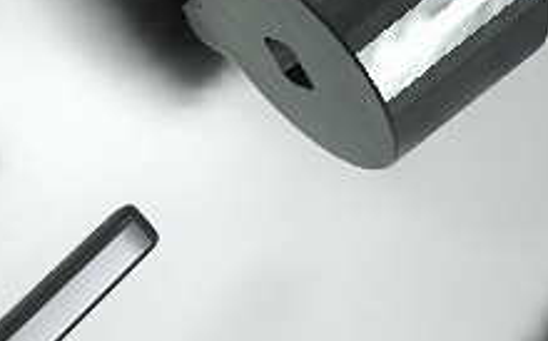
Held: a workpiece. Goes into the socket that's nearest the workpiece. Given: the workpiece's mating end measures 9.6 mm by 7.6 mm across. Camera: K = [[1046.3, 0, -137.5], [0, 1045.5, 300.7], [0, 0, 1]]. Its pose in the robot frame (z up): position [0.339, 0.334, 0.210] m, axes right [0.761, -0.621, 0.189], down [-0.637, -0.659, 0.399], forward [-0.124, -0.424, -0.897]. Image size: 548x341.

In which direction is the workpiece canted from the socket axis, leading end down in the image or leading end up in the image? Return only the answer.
up

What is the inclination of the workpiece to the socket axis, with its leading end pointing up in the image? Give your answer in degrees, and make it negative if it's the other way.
5

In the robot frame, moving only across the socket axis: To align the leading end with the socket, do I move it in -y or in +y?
+y

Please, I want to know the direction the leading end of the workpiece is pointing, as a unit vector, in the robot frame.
[0.99, -0.01, -0.17]

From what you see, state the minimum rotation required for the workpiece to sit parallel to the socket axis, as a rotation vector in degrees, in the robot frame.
[0, -10, 0]

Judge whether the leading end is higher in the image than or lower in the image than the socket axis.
lower

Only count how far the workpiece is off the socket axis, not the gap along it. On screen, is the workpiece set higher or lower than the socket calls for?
lower

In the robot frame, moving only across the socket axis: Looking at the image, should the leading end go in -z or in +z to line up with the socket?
-z

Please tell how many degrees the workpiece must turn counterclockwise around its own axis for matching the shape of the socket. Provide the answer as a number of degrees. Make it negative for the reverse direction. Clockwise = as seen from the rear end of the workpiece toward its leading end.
-14

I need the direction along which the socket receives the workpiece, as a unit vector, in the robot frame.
[1.00, 0.00, 0.00]

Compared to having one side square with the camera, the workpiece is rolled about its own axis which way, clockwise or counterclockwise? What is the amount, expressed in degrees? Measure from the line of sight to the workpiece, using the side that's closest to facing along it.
clockwise, 20 degrees

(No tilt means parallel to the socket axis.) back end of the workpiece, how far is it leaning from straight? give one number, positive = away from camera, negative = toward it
-9°

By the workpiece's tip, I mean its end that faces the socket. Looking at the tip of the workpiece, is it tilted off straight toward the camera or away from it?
Away
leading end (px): x=145, y=218
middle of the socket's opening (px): x=288, y=63
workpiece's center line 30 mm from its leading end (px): x=27, y=332
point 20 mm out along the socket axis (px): x=200, y=136
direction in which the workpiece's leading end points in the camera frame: [0.72, -0.69, 0.03]
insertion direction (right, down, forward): [0.76, -0.64, -0.12]
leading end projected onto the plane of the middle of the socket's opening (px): x=312, y=82
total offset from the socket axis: 6.1 mm
